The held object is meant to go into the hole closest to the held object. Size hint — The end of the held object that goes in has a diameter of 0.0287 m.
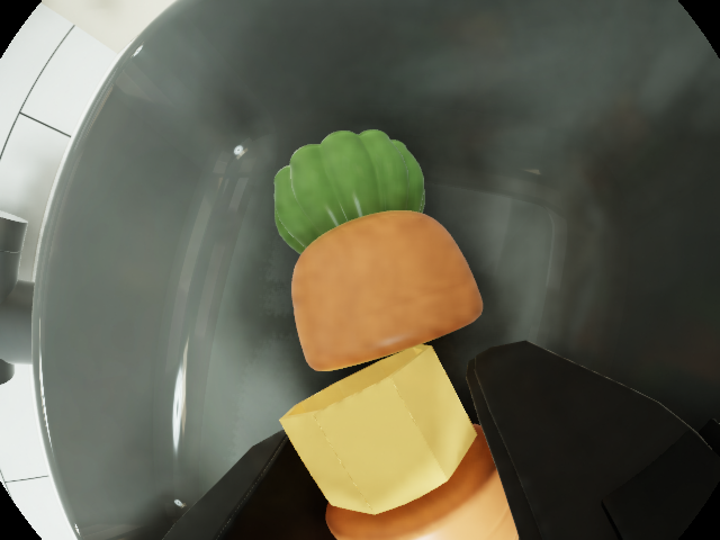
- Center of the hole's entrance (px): [399, 346]
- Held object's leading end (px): [355, 380]
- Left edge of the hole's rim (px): [325, 369]
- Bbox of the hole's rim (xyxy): [325, 320, 472, 370]
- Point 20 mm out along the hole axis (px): [429, 437]
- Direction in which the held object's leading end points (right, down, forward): [-0.46, -0.86, 0.22]
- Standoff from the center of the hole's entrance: 3.3 mm
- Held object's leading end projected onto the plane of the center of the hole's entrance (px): [349, 363]
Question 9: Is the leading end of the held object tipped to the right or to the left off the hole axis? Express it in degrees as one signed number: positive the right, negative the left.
-9.9
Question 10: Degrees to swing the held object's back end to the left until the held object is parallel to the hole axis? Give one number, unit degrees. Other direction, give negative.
9.9
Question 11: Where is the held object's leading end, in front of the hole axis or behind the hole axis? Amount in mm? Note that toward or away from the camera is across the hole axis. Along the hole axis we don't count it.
Unclear from this view: probably between 6.0 mm in front and 5.0 mm behind. I'd look again from closer, or from another side.
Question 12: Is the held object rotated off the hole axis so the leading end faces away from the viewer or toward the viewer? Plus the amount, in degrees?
Toward, 2.0°
